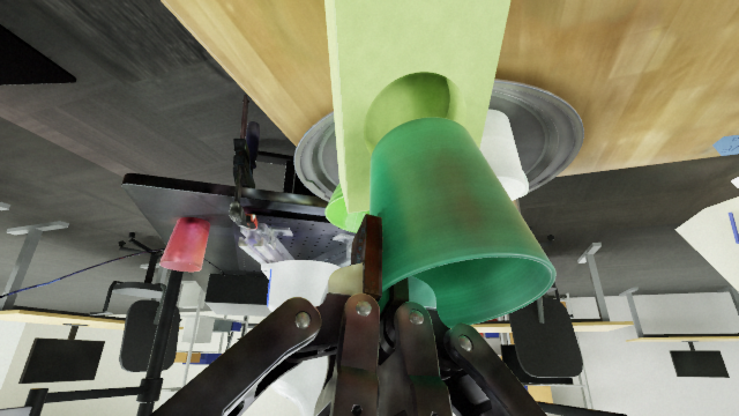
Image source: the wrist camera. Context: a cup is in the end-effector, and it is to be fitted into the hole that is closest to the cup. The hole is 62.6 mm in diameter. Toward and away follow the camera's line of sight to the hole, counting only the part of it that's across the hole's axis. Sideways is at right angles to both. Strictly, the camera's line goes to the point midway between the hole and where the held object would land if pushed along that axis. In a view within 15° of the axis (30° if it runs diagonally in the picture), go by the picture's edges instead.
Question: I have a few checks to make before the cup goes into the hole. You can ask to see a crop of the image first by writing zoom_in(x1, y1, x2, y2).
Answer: zoom_in(230, 0, 550, 320)
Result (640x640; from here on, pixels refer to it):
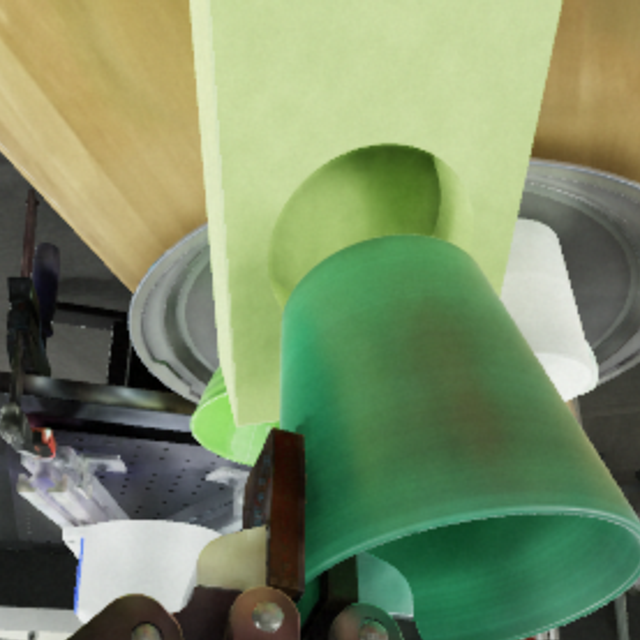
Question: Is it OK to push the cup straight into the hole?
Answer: No. Tilt the cup's tail end 12° right and 9° towards the camera, pivoting on its leading end. Move the cup 6.8 mm right and 3.2 mm towards the camera. Then guide it straight in.
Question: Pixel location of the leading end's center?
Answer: (382, 312)
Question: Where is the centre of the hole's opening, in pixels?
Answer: (372, 252)
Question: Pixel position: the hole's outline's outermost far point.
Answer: (417, 323)
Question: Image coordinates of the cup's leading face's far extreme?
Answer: (421, 363)
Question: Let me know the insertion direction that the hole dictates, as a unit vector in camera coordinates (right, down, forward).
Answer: [-0.20, -0.62, 0.76]
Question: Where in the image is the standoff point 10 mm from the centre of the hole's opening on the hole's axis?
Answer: (383, 268)
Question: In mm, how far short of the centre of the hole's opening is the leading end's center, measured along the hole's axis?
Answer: 22.8 mm
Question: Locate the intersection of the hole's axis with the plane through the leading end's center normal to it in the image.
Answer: (398, 289)
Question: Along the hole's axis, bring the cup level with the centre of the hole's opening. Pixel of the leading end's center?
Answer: (358, 273)
